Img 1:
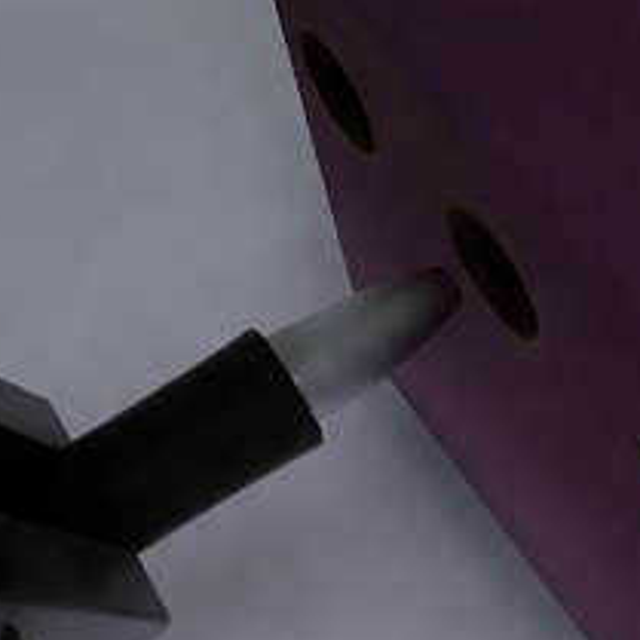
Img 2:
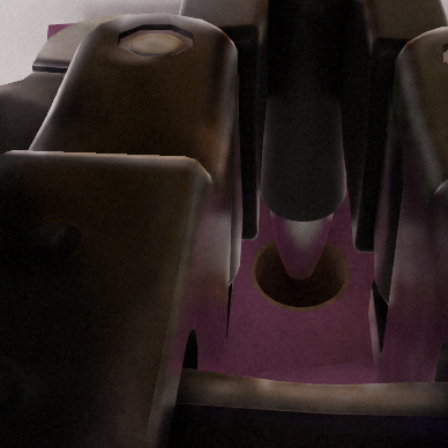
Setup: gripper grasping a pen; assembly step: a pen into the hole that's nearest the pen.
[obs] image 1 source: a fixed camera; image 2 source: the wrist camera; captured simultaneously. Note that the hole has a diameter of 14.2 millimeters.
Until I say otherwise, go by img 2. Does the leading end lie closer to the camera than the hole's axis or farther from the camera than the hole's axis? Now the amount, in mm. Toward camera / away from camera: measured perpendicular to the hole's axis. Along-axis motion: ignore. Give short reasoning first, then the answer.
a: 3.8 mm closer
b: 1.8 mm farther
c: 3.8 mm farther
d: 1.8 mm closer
Img 2: leading end at (299, 271), hole at (300, 271)
Img 1: leading end at (453, 283), hole at (491, 273)
Let g be the gap along the axis, d the offset away from img 2's camera, and s the offset to the right in img 2
s ≈ -0.1 mm
In img 2 it looks -0.1 mm out along the axis: 0.65 g + 0.76 d = -0.1
In img 1 it looks 3.2 mm out along the axis: 0.96 g + 0.25 d + 0.08 s = 3.2
Solving: g = 4.3 mm, d = -3.8 mm
Answer: a
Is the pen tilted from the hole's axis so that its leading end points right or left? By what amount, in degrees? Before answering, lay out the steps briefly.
Leading end at (299, 271)
30 mm back along its center line: (305, 119)
If it were straight, that would be at (305, 118)
The difference has a component of 0.2 px left
At about 7.75 px/mm, that's 0.2 / 7.75 = 0.0 mm
Its back end leans asin(0.0 / 30) = 0° that way
Answer: 0°
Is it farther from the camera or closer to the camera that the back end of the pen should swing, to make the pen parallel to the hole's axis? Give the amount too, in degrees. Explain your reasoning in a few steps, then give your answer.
Leading end at (299, 271)
30 mm back along its center line: (305, 119)
If it were straight, that would be at (305, 118)
The difference has a component of 1.1 px closer to the camera
At about 5.0 px/mm, that's 1.1 / 5.0 = 0.2 mm
Its back end leans asin(0.2 / 30) = 0° that way
Answer: 0°
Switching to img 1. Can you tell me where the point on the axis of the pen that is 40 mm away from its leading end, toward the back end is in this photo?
(60, 525)
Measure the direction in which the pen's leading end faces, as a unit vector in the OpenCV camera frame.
[0.85, -0.52, 0.04]
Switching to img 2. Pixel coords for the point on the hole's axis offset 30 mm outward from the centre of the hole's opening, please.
(306, 124)
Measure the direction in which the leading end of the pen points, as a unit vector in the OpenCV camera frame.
[-0.01, 0.76, 0.65]
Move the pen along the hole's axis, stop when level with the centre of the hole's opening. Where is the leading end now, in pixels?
(298, 290)
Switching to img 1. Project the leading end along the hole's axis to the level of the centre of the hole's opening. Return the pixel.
(494, 257)
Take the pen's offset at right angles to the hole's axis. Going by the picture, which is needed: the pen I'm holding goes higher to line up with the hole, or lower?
lower
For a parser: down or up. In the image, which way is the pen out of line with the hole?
up
